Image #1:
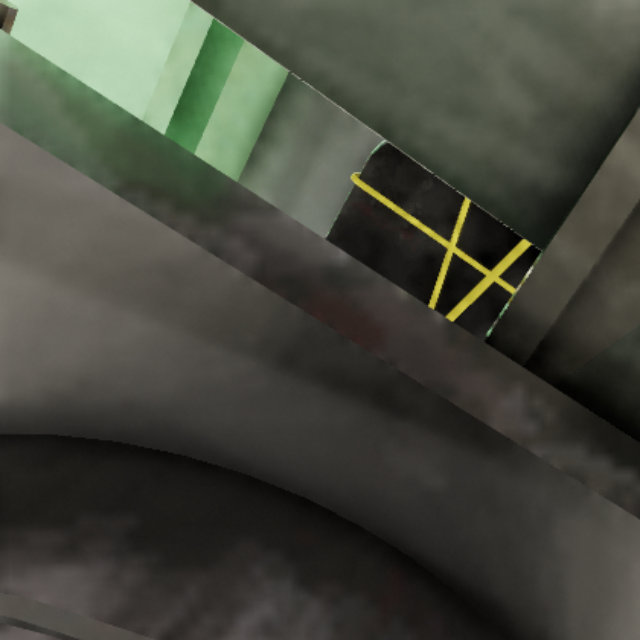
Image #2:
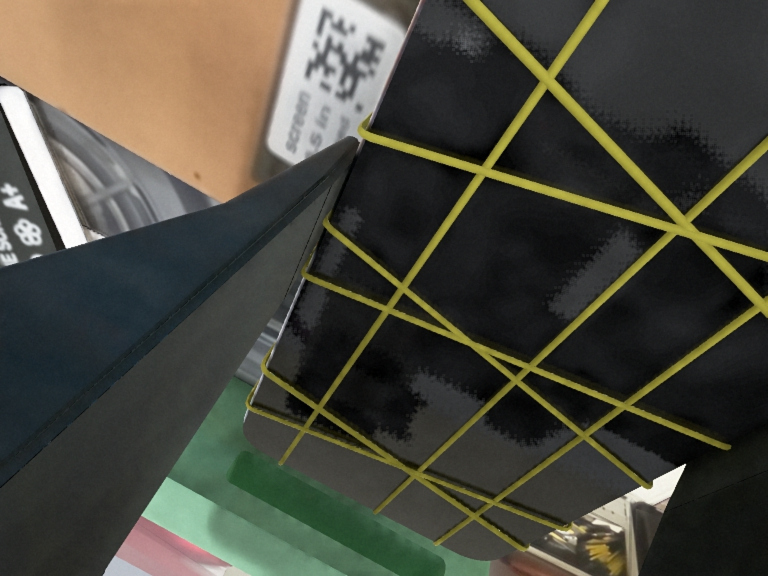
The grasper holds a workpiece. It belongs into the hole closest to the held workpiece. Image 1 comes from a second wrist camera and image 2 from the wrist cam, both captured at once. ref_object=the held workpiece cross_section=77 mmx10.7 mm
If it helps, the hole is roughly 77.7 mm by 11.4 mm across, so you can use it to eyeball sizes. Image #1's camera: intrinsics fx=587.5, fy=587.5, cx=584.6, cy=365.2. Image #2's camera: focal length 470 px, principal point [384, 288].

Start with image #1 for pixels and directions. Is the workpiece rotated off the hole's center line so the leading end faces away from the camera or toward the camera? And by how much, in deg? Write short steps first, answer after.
If it were straight, the workpiece would be seen about 74° from end-on
It's seen about 76° from end-on
Its rear end leans 76 - 74 = 2° away from the camera, so its leading end points toward the camera
Answer: toward, 2°
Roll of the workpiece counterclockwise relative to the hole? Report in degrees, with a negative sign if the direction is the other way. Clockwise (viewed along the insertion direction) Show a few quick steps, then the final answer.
Across its leading end, its midline runs from [240, 390] to [374, 140]
Matched to the hole, that would run from [237, 392] to [376, 140]
So it's rolled about 2° counterclockwise
Answer: 2
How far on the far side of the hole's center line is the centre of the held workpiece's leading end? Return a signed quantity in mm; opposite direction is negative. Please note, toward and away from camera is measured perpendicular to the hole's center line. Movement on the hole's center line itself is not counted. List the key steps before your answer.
Image #1: leading end at [302, 274], hole at [160, 190]
Image #2: leading end at [364, 492], hole at [338, 520]
Let g be the gap along the axis, d the offset away from image #1's camera, and s the offset downward in image #1
s ≈ -0.2 mm
In image #1 it looks 26.9 mm out along the axis: 0.89 g + 0.45 d = 26.9
In image #2 it looks 9.7 mm out along the axis: 0.41 g + 0.91 d = 9.7
Solving: g = 32.2 mm, d = -3.8 mm
Answer: -3.8
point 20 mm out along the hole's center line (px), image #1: [252, 245]
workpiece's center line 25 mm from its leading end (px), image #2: [403, 452]
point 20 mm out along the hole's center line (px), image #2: [359, 498]
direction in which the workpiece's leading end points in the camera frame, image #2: [-0.39, 0.65, 0.65]
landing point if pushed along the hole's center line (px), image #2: [329, 529]
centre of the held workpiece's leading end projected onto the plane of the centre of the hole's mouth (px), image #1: [150, 183]
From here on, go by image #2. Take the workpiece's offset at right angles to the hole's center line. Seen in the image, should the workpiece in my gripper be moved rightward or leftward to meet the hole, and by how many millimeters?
Rightward, 2.8 mm
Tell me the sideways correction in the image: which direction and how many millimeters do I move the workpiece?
Right, 2.8 mm
